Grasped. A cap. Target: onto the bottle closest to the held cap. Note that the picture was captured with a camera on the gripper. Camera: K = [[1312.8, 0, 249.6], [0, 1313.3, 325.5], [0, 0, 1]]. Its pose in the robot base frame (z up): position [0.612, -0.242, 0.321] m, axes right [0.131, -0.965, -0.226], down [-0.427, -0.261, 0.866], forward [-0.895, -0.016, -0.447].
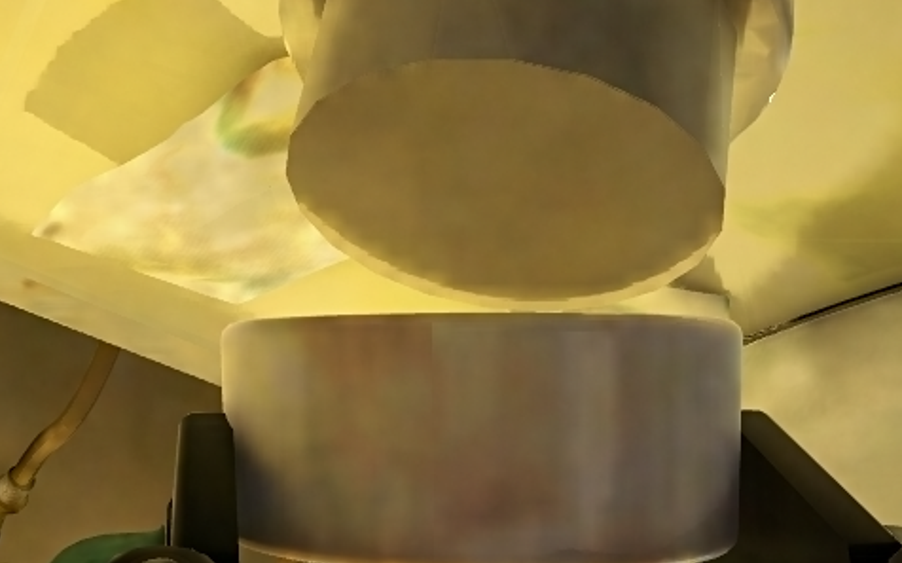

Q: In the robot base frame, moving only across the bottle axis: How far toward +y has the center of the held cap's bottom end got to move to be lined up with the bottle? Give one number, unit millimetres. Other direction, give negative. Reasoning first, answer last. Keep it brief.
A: Move to the right ≈ 0.3 mm, along [0.20, -0.98, 0.00]
Move away from the viewer ≈ -0.4 mm, along [-0.98, -0.20, 0.00]
y: 0.3 × -0.98 + -0.4 × -0.2 = -0.2 mm
Answer: -0.2
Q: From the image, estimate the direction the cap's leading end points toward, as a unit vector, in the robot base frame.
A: [0.40, 0.26, -0.88]
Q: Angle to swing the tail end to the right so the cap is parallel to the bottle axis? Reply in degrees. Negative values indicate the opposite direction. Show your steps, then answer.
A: Leading end at (473,321)
20 mm back along its center line: (473,485)
If it were straight, that would be at (447,470)
The difference has a component of 29.6 px to the right
At about 8.55 px/mm, that's 29.6 / 8.55 = 3.5 mm
Its tail end leans asin(3.5 / 20) = 10° that way, so its leading end points to the left
Answer: -10
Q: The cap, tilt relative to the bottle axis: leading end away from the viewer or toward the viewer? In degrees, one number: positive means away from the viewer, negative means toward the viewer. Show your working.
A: If it were straight, the cap would be seen about 61° from end-on
It's seen about 88° from end-on
Its tail end leans 88 - 61 = 27° away from the viewer, so its leading end points toward the viewer
Answer: -27
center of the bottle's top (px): (495,202)
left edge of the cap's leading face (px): (225,322)
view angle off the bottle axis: 56°
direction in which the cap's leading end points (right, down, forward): [0.00, -1.00, 0.03]
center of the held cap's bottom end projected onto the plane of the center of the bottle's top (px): (493,203)
